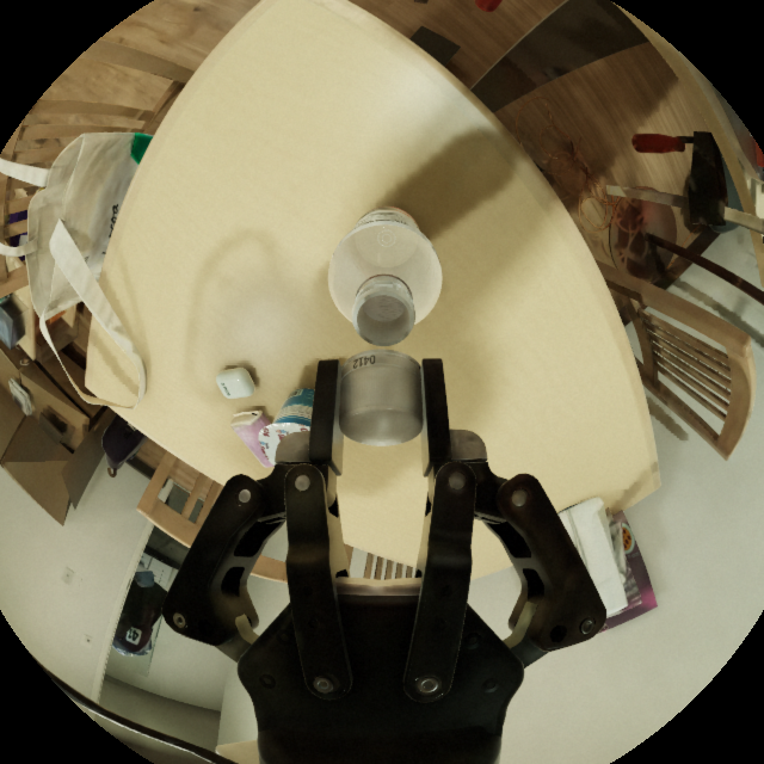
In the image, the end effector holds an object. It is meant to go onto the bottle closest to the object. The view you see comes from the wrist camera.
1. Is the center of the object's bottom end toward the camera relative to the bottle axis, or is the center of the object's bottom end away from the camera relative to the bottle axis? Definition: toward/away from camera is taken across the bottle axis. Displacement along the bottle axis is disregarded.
Away
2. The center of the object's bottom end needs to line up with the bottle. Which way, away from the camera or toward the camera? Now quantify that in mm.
Toward, 15.6 mm
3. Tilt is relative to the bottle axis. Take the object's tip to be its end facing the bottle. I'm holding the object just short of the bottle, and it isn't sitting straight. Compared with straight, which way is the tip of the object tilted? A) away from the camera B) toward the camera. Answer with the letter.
B
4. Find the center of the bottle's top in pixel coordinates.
(383, 320)
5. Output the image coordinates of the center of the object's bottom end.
(381, 376)
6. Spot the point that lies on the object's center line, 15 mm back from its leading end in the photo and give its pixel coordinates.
(381, 409)
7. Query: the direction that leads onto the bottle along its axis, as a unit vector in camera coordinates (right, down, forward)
[0.02, -0.60, 0.80]
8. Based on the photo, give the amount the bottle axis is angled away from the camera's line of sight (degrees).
25°
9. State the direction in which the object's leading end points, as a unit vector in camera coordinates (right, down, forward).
[0.00, -0.82, 0.57]
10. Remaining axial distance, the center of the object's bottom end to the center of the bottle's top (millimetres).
17.5 mm
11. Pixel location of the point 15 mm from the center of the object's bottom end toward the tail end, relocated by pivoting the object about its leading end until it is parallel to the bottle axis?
(380, 401)
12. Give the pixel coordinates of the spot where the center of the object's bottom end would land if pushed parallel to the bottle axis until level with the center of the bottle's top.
(382, 352)
